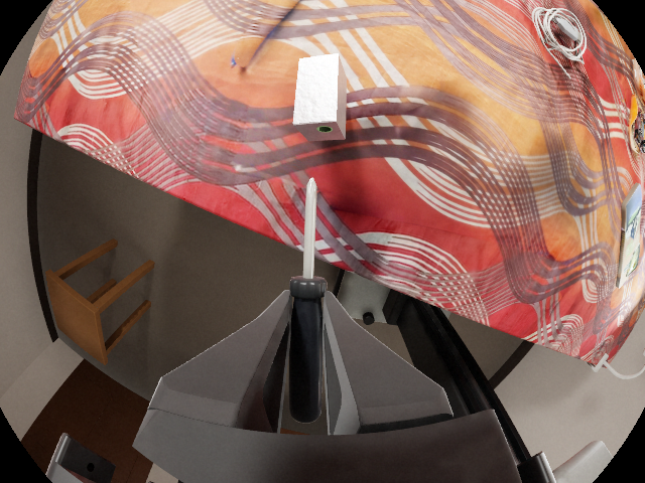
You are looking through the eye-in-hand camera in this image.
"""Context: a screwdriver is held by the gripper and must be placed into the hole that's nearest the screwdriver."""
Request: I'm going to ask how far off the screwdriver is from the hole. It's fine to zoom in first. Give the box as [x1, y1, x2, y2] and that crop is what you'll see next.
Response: [220, 100, 390, 270]
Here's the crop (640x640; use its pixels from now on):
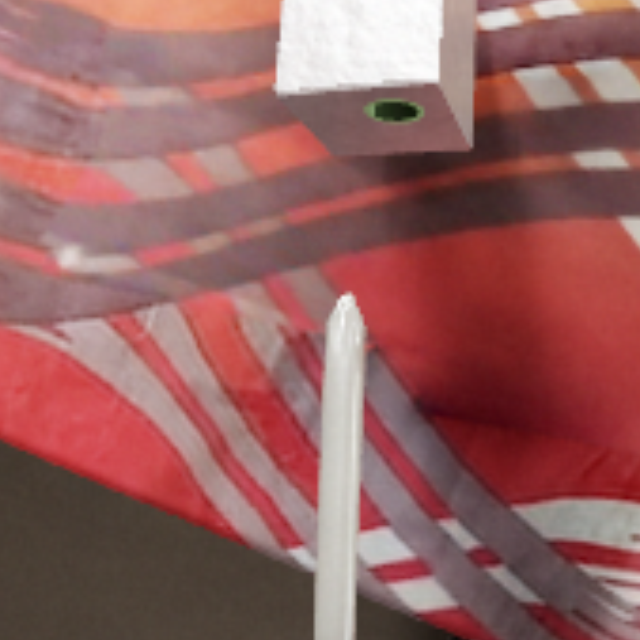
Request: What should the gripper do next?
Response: Move the screwdriver 4 mm right and 4 mm towards the camera. Then guide it straight in.
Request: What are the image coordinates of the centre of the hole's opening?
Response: (394,111)
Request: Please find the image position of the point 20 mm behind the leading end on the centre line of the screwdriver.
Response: (340,461)
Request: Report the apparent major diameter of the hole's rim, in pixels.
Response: 49
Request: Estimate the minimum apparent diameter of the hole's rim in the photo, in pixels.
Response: 19
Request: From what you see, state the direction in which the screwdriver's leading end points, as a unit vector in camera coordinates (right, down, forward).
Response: [0.04, -1.00, -0.04]
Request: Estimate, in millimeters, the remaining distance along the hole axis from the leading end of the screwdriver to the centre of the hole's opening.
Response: 23 mm
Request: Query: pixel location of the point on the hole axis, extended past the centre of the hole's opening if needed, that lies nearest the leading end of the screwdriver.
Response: (386,290)
